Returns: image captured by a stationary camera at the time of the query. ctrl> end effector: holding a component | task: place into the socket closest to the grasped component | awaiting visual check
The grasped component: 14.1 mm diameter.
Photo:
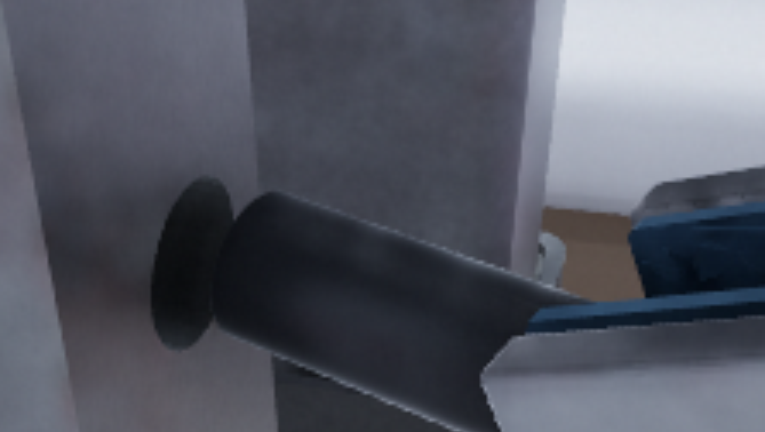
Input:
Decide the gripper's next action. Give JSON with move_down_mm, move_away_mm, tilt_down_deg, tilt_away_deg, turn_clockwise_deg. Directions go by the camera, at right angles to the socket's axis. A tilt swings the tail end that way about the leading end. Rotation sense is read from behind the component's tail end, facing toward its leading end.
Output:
{"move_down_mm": 1.5, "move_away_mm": -3.0, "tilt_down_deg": -8, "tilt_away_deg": 4, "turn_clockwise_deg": 0}
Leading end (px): (238, 256)
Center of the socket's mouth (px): (194, 264)
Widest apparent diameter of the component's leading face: 145 px
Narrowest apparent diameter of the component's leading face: 66 px
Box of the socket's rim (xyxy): [150, 176, 234, 351]
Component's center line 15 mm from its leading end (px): (380, 311)
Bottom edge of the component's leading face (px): (214, 325)
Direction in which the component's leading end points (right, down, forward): [-0.79, -0.36, 0.50]
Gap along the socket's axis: 3 mm
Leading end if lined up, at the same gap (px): (222, 270)
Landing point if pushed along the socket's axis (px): (211, 251)
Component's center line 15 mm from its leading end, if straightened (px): (391, 288)
